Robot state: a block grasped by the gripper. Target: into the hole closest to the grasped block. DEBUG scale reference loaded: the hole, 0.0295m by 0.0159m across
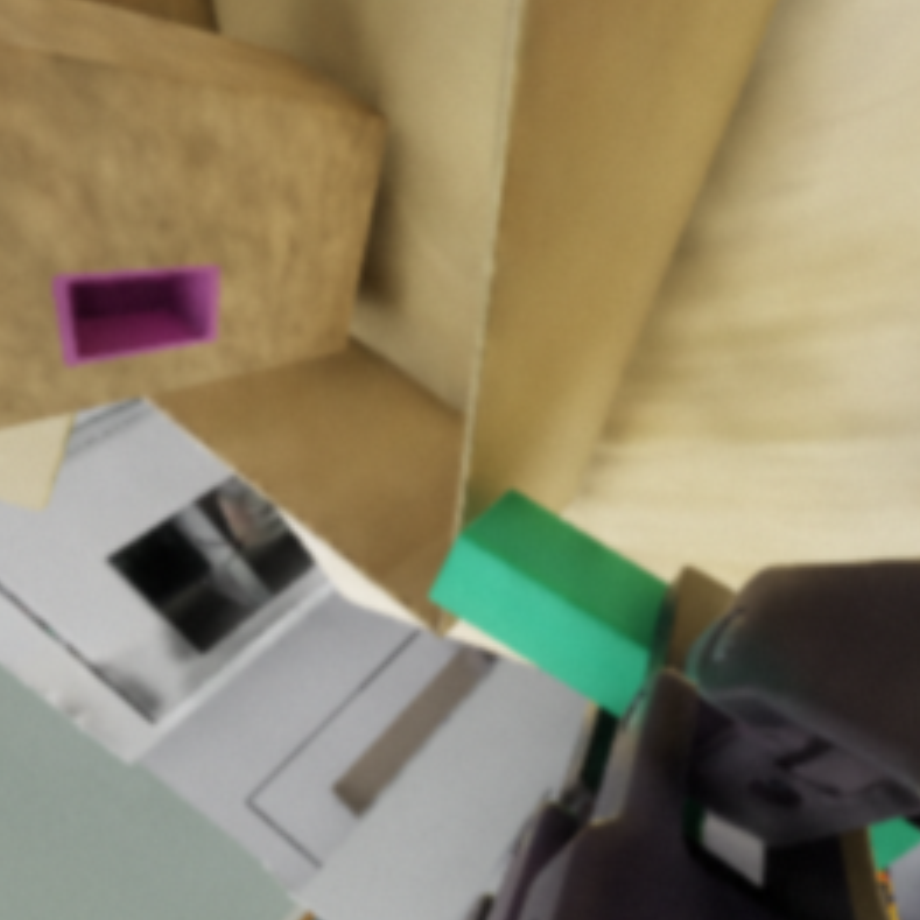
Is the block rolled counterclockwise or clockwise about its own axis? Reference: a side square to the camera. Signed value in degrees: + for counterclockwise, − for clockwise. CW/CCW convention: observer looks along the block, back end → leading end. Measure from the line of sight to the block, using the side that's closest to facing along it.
29
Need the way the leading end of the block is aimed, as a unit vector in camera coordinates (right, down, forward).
[-0.85, -0.53, 0.03]
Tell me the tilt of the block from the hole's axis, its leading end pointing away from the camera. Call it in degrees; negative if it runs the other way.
-7
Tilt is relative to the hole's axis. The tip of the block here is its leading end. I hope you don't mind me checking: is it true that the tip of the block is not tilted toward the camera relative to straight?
No
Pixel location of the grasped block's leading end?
(471, 538)
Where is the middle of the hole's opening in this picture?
(146, 313)
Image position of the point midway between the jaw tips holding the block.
(687, 649)
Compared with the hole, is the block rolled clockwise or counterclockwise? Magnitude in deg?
Clockwise, 11°
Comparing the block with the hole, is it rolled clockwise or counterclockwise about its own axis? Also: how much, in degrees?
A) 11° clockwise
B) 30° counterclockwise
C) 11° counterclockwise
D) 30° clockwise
A
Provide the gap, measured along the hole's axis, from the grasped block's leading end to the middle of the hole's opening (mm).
86.1 mm
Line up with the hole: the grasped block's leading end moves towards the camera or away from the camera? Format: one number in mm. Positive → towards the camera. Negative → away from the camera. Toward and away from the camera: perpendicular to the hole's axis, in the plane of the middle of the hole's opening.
0.2
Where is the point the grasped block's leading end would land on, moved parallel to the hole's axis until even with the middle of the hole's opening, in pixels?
(159, 298)
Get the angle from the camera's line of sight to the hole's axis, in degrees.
43°
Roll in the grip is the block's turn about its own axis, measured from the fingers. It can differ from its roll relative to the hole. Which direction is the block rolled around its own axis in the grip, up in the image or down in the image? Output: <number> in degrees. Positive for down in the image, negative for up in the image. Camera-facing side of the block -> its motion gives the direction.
-3
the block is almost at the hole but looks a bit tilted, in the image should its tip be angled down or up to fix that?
its tip should be angled up.
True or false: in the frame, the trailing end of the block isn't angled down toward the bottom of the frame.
True
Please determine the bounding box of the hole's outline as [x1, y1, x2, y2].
[66, 271, 210, 359]
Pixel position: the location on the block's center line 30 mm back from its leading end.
(607, 621)
